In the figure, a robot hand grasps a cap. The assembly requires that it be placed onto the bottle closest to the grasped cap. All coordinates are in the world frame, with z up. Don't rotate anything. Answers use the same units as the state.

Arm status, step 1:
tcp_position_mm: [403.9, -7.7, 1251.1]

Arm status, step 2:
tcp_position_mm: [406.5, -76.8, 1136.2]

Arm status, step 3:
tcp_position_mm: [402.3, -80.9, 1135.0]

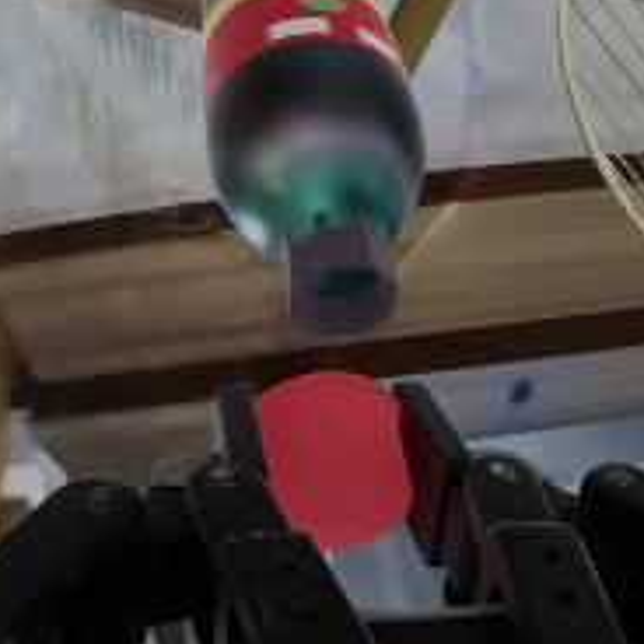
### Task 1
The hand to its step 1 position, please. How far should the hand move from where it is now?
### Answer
[1.6, 73.2, 116.1]
